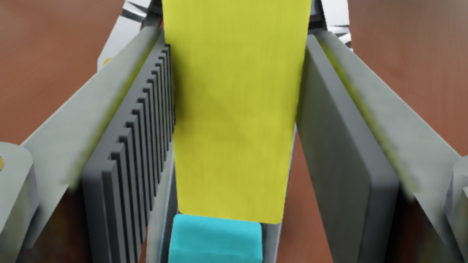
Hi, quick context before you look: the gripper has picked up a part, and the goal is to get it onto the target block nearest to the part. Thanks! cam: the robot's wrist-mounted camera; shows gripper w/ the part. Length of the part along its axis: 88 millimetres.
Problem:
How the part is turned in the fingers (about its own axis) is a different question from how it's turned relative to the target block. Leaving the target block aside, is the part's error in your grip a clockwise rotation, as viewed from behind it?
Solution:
Yes
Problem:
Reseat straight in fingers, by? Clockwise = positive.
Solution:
-6°
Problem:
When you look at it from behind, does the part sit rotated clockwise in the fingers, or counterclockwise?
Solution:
clockwise
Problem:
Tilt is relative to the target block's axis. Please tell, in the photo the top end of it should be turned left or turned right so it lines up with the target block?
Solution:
right
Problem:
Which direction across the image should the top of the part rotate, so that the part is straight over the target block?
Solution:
Right
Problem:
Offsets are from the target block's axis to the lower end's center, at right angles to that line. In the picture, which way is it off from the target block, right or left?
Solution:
right
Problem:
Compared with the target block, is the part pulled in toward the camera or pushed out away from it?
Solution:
Pulled in
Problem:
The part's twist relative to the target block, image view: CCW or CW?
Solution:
CW
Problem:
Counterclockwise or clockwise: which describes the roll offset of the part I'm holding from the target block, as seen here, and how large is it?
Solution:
Clockwise, 6°.
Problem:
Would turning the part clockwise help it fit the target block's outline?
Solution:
No.
